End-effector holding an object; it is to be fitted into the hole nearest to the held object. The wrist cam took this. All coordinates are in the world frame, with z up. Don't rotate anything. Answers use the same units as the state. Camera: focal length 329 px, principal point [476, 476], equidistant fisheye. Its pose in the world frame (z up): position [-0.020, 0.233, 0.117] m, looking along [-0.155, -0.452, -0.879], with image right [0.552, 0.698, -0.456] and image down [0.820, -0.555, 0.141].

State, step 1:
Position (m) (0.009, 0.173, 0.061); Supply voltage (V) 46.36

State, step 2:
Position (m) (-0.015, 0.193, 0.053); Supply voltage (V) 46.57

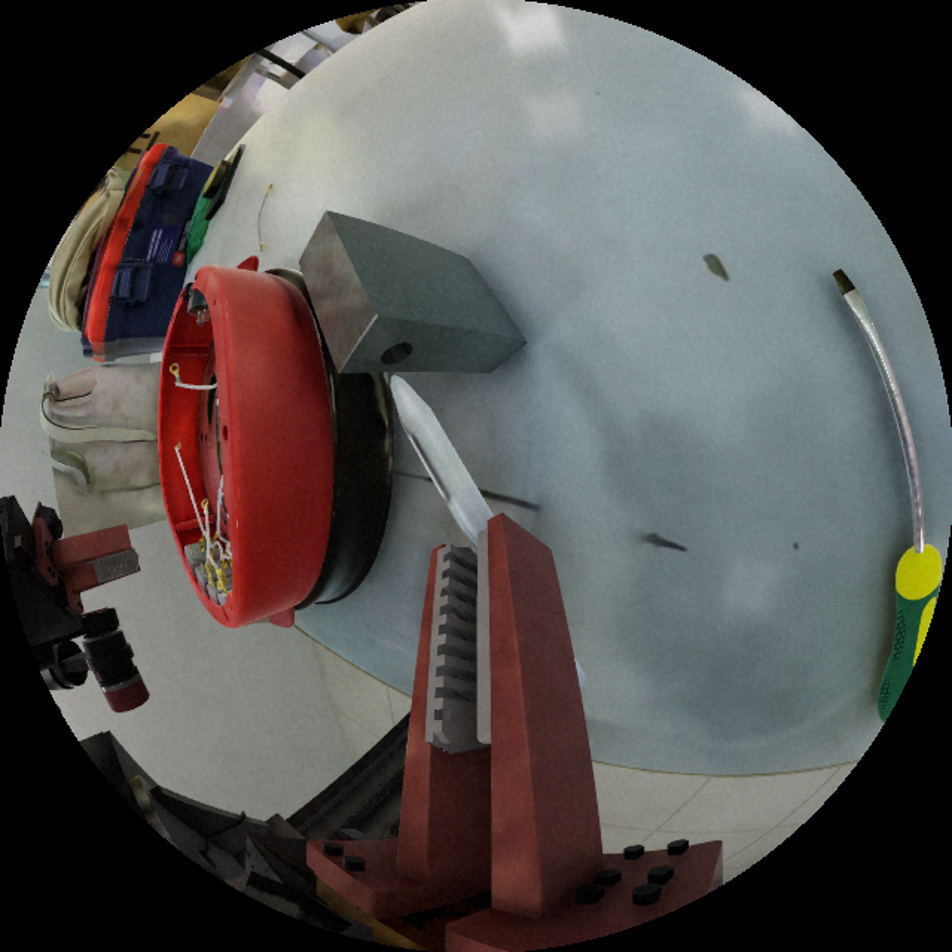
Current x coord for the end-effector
-0.015 m
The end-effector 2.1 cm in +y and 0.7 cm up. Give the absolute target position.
(-0.015, 0.214, 0.060)
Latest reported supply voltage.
46.57 V
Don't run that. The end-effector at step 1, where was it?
(0.009, 0.173, 0.061)
